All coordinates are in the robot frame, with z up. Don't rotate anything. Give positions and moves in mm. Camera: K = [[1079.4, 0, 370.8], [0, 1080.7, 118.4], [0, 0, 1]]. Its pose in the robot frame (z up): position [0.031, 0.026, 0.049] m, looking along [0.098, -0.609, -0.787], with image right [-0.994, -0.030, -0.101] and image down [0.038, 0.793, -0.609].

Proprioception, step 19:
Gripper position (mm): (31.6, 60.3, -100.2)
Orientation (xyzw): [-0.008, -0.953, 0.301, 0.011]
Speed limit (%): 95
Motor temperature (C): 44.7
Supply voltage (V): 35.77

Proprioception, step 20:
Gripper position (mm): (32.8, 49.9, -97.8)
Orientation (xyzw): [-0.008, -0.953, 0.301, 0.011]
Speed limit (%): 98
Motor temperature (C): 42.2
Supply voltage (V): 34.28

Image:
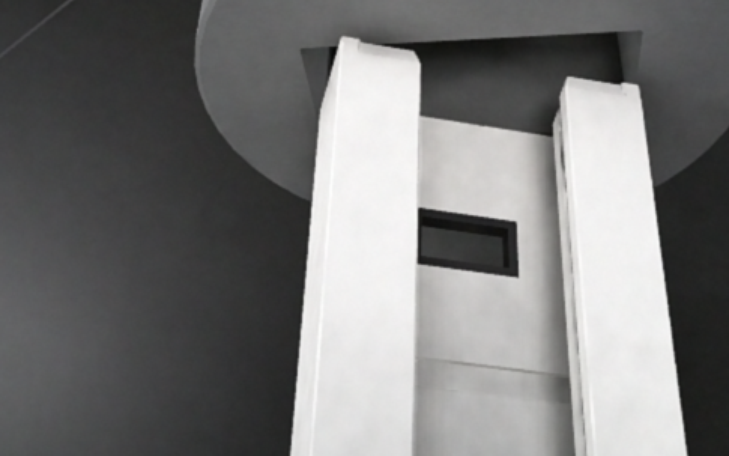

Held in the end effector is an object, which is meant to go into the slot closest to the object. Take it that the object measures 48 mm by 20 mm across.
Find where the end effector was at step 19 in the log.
(31.6, 60.3, -100.2)
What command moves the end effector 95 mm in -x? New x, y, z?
(-62.2, 49.9, -97.8)
